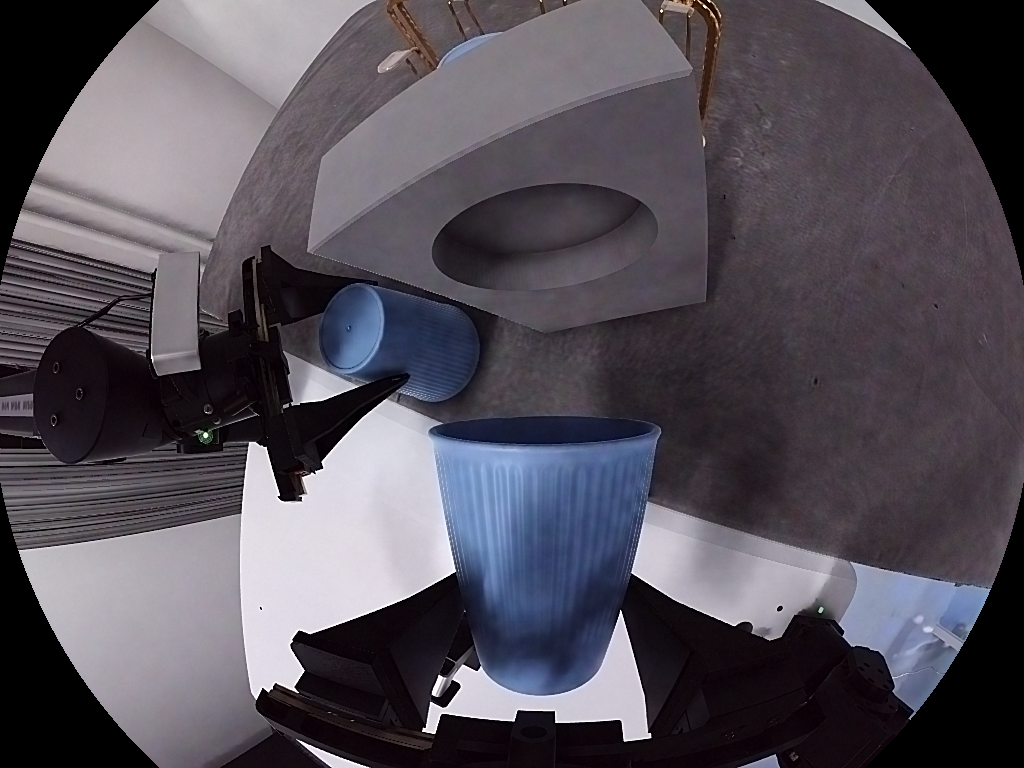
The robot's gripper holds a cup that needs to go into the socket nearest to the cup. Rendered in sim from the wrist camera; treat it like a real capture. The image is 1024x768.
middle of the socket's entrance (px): (546,250)
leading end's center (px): (544,425)
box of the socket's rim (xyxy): [431, 183, 657, 290]
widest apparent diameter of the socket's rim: 227 px
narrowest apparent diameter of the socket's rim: 103 px
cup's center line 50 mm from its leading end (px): (544,549)
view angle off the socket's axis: 64.1 degrees
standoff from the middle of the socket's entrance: 65.2 mm
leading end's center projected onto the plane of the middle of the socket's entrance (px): (524,260)
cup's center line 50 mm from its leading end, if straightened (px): (556,553)
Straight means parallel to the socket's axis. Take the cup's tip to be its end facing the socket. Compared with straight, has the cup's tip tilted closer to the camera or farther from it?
Closer to the camera.
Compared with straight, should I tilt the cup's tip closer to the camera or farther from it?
Farther from the camera.
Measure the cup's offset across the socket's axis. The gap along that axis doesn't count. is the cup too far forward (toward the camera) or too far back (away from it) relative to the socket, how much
too far back, 5.9 mm
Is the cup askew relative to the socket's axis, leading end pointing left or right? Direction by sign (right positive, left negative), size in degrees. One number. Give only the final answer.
5.7
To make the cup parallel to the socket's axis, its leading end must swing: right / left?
left
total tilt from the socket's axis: 7.5 degrees
